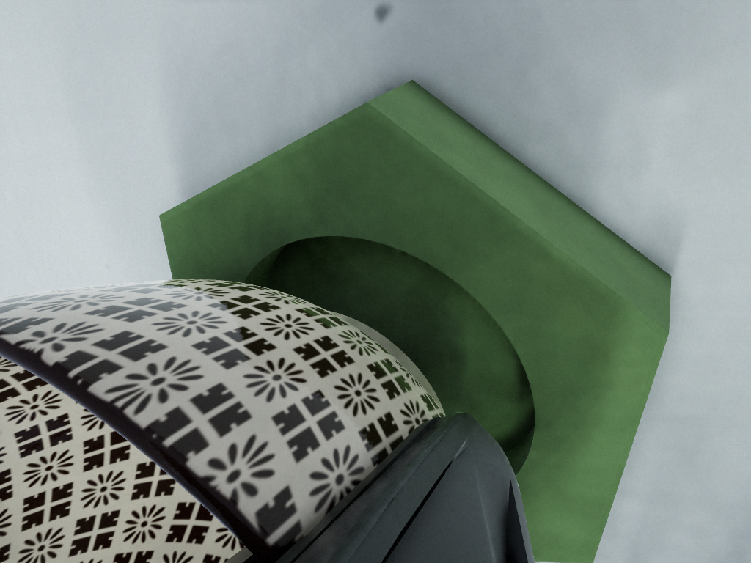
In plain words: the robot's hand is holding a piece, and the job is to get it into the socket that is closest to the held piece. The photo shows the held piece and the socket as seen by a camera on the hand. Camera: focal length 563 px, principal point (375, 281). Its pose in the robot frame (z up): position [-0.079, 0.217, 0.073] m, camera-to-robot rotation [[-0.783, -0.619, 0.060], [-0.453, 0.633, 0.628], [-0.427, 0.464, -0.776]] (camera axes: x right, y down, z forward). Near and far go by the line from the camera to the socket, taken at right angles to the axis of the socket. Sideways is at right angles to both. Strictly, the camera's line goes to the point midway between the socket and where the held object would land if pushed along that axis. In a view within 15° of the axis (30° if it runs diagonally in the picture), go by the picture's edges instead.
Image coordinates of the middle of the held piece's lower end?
(348, 405)

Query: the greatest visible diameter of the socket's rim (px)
334

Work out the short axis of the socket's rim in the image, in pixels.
229

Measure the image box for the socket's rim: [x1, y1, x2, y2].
[234, 235, 534, 508]

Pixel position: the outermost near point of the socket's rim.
(448, 276)

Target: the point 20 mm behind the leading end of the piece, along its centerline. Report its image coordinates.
(297, 463)

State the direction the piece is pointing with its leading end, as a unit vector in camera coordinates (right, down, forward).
[0.50, -0.45, 0.74]

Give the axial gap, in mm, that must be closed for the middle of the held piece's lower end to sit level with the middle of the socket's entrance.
4.1 mm

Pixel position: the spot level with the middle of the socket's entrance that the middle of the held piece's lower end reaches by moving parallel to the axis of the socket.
(356, 394)

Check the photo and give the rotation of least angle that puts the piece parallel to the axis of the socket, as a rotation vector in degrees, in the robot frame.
[3, -4, 0]

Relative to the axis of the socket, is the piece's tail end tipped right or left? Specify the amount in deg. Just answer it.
4° left

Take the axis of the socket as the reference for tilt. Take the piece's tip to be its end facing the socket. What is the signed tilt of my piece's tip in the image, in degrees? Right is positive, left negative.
4°

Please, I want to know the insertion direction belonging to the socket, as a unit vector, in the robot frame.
[0.00, 0.00, -1.00]

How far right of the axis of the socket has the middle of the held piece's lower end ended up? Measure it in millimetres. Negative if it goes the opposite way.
-1.2

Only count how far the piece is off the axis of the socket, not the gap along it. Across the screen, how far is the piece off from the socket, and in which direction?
1.2 mm to the left

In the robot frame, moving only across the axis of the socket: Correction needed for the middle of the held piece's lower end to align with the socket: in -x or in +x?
-x

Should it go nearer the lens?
Yes

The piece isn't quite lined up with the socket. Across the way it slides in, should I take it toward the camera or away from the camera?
toward

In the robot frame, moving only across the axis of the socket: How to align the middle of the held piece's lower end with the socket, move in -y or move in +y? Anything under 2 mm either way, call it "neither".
-y

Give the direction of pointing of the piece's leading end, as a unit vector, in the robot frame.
[-0.07, -0.05, -1.00]

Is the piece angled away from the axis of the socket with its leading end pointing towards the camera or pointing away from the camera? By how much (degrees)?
3° towards

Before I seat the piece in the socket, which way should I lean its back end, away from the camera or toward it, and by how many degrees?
Toward the camera, by 3 degrees.

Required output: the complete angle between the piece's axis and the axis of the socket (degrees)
5
